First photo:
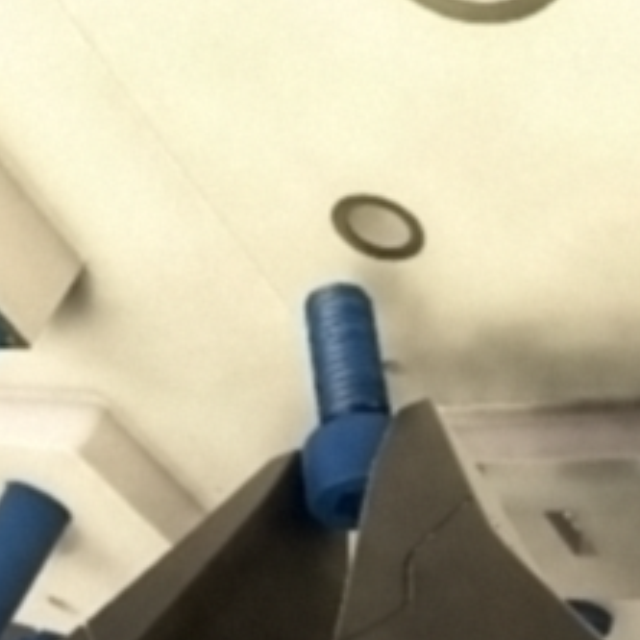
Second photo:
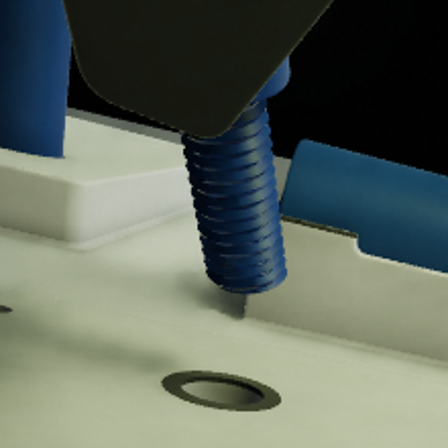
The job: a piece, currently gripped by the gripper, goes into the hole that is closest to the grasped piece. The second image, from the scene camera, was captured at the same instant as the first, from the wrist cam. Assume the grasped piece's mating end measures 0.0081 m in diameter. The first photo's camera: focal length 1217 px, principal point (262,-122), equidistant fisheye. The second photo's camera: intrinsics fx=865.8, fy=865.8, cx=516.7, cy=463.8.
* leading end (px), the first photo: (337,303)
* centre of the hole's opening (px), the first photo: (377,228)
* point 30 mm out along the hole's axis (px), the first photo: (291,418)
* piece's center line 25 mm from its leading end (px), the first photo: (364,478)
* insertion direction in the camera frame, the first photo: [0.38, -0.53, 0.76]
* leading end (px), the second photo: (247,273)
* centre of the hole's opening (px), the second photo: (223,390)
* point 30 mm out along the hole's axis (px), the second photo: (264,104)
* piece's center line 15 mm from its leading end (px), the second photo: (226,136)
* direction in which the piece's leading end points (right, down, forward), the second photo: [-0.09, 0.70, 0.71]
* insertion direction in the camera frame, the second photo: [-0.25, 0.91, 0.33]
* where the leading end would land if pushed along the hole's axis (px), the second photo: (230,390)
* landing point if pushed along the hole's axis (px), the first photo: (373,225)
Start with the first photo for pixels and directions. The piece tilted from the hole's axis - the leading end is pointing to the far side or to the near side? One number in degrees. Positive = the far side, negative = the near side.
+10
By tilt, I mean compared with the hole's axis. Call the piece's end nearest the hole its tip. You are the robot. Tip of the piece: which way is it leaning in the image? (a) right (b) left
b
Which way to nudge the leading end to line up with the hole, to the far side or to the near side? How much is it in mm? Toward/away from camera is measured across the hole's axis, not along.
far side, 0.3 mm
